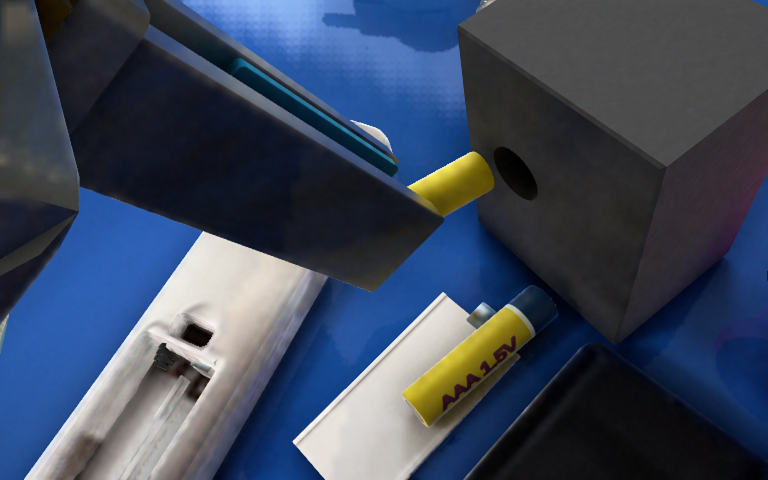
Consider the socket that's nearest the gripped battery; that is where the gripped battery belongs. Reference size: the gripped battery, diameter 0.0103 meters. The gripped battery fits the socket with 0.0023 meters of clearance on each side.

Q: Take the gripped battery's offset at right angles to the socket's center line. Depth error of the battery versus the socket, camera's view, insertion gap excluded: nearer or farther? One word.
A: farther
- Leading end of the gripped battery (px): (482, 170)
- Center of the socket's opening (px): (515, 173)
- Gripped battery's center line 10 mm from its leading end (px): (447, 189)
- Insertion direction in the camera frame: [0.80, -0.57, 0.20]
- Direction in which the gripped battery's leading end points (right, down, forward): [0.86, -0.48, 0.19]
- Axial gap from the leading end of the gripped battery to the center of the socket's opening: 3.9 mm
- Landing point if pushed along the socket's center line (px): (495, 161)
